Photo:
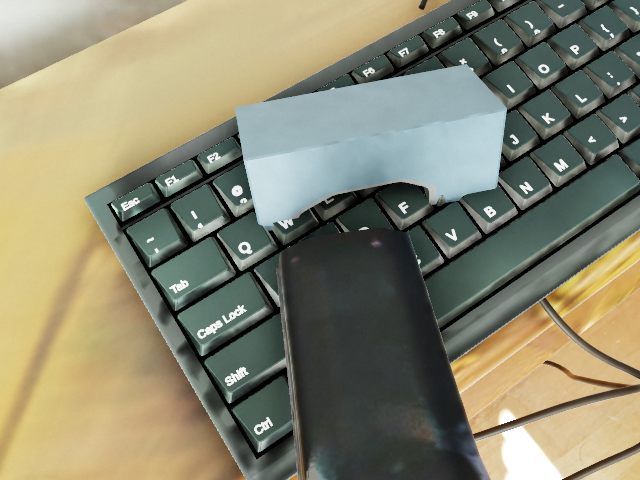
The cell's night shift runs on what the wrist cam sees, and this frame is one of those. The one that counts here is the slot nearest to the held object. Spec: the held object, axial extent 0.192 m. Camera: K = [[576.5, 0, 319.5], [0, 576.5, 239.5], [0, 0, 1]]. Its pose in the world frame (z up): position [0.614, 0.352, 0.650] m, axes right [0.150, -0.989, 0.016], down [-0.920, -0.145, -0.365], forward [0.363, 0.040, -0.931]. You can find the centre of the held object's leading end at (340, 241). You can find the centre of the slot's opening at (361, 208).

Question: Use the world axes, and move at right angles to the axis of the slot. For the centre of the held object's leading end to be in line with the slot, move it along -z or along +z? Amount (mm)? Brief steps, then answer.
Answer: Move right ≈ 11.7 mm, along [0.44, -0.88, 0.20]
Move farther from the camera ≈ 1.8 mm, along [-0.35, -0.37, -0.86]
z: 11.7 × 0.2 + 1.8 × -0.86 = 0.8 mm
Answer: 0.8 mm +z
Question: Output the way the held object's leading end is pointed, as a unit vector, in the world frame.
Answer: [0.89, 0.24, -0.39]
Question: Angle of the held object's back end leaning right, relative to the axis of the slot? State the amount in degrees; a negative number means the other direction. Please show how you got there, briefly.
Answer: Leading end at (340, 241)
50 mm back along its center line: (361, 355)
If it were straight, that would be at (375, 345)
The difference has a component of 17.0 px left
At about 3.21 px/mm, that's 17.0 / 3.21 = 5.3 mm
Its back end leans asin(5.3 / 50) = 6° that way, so its leading end points right
Answer: -6
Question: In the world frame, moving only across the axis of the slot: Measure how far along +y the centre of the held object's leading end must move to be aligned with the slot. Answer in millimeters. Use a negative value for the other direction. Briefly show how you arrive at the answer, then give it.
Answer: Move right ≈ 11.7 mm, along [0.44, -0.88, 0.20]
Move farther from the camera ≈ 1.8 mm, along [-0.35, -0.37, -0.86]
y: 11.7 × -0.88 + 1.8 × -0.37 = -11.0 mm
Answer: -11.0
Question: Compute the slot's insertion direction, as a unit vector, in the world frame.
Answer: [0.83, 0.31, -0.46]
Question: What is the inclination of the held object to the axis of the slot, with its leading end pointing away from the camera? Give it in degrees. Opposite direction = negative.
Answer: -4
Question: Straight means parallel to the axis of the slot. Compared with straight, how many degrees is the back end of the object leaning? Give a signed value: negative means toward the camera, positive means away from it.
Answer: +4°
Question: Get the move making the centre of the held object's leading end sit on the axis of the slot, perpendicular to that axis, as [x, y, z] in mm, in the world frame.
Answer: [4.5, -11.0, 0.7]
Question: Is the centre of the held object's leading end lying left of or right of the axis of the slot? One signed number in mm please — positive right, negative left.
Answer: -11.7
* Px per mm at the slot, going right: 2.5
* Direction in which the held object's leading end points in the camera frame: [-0.11, -0.71, 0.69]
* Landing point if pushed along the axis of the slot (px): (331, 215)
